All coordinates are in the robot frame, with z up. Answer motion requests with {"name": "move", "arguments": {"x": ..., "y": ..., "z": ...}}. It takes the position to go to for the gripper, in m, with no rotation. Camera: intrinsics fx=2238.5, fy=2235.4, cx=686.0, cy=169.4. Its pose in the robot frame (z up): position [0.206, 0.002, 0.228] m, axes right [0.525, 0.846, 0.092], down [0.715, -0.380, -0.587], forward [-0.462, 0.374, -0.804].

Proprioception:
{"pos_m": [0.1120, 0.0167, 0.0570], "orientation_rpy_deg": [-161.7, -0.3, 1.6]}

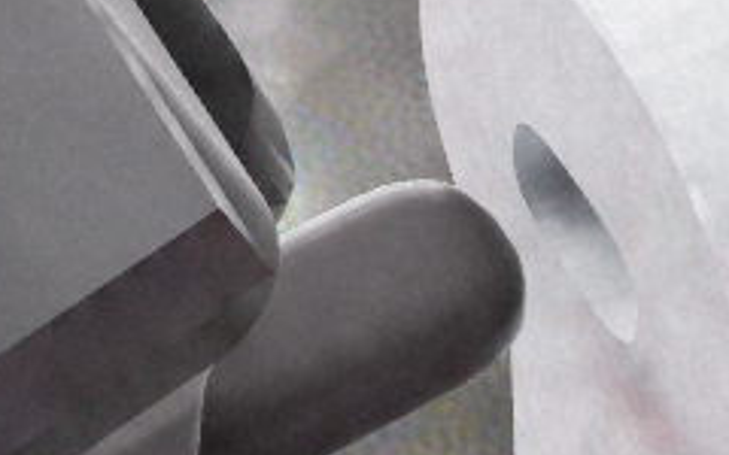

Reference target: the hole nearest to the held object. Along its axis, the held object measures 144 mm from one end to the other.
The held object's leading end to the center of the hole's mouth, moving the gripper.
{"name": "move", "arguments": {"x": 0.1146, "y": 0.0221, "z": 0.0582}}

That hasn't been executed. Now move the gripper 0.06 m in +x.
{"name": "move", "arguments": {"x": 0.1720, "y": 0.0167, "z": 0.0570}}
